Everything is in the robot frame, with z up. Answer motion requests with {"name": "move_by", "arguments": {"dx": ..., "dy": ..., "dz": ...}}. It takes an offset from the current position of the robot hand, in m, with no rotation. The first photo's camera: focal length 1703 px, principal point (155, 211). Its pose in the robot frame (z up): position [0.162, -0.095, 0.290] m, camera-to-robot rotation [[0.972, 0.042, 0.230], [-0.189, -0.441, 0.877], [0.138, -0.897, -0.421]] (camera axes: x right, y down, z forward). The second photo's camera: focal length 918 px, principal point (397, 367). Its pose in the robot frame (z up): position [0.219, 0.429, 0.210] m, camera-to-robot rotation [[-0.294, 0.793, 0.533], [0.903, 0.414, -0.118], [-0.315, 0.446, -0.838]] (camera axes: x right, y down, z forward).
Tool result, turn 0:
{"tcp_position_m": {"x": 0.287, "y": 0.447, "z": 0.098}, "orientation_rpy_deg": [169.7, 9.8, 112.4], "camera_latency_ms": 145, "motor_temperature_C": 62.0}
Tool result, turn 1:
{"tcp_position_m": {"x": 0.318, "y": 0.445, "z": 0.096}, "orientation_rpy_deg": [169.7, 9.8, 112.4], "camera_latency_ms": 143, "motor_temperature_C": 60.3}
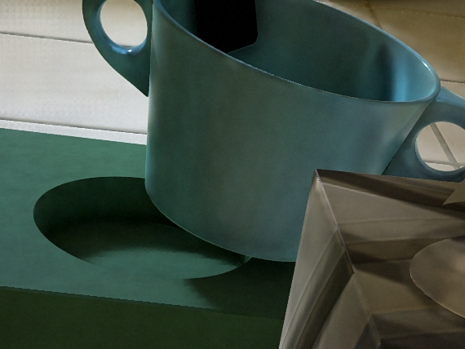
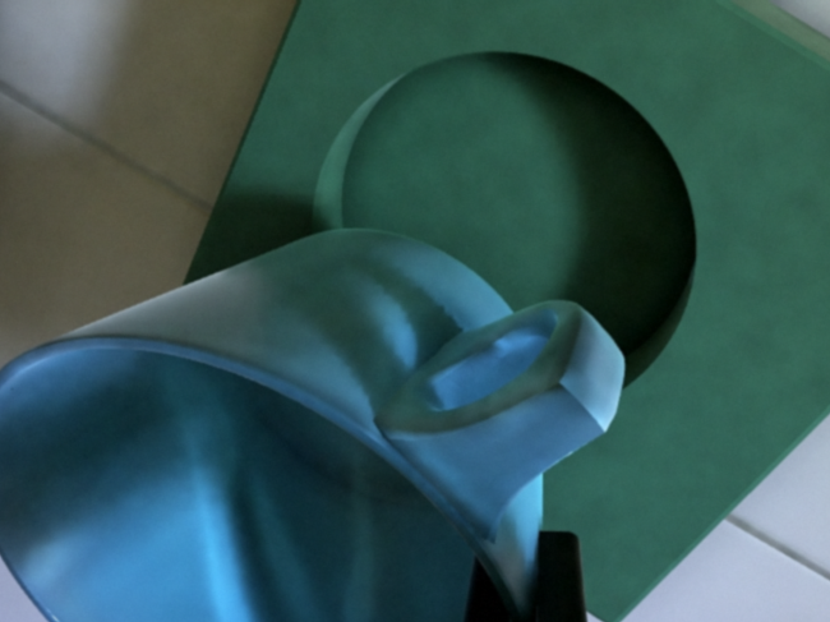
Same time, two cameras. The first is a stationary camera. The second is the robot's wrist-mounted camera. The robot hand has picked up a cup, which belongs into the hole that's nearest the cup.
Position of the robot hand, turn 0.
{"x": 0.287, "y": 0.447, "z": 0.098}
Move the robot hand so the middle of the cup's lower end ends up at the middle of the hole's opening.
{"name": "move_by", "arguments": {"dx": -0.028, "dy": 0.010, "dz": -0.010}}
